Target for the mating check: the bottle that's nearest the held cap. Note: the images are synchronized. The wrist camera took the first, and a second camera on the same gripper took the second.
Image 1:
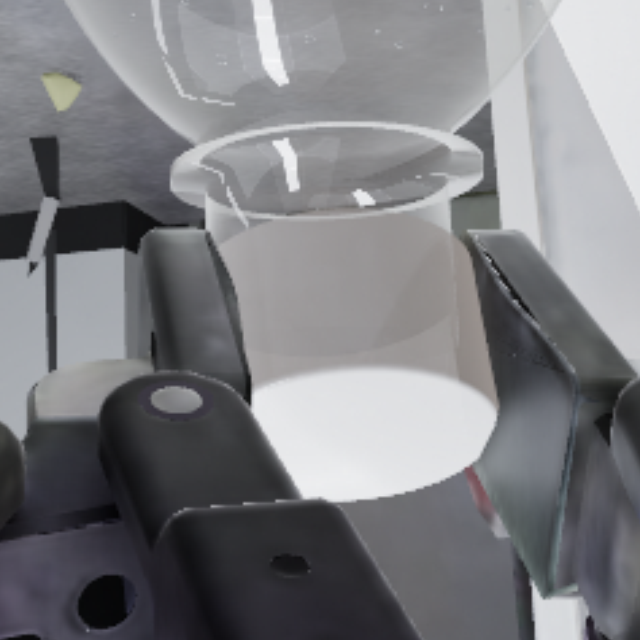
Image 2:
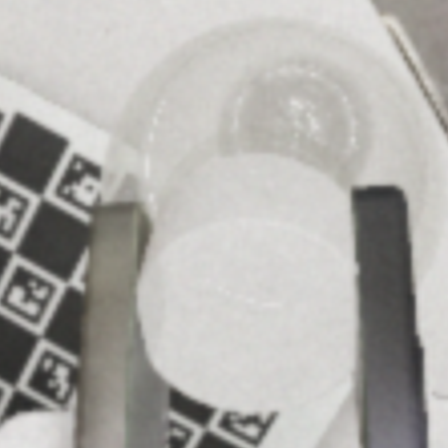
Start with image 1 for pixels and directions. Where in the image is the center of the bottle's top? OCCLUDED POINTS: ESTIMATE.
[324, 186]
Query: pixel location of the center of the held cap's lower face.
[329, 287]
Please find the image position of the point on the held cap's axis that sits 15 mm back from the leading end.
[346, 416]
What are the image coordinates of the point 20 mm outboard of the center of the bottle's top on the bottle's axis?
[333, 371]
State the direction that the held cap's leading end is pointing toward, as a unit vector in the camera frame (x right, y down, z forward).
[0.00, -0.81, 0.59]
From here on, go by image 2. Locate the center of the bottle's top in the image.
[261, 233]
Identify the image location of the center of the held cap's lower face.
[257, 250]
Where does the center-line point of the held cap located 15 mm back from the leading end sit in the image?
[253, 313]
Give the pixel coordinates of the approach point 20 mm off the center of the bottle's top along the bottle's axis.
[252, 260]
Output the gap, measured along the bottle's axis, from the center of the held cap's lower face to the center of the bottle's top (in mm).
11.2 mm
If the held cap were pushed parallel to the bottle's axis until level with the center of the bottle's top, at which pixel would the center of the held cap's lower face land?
[262, 236]
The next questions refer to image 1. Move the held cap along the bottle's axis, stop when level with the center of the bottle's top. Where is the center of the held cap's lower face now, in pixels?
[324, 185]
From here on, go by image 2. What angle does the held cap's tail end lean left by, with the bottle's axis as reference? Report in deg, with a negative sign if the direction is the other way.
-1
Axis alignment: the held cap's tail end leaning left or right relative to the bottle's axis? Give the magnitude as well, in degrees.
Right, 1°
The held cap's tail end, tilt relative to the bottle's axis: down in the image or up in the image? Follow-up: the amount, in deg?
Down, 20°
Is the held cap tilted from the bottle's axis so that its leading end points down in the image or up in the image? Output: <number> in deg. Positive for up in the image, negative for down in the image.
+20
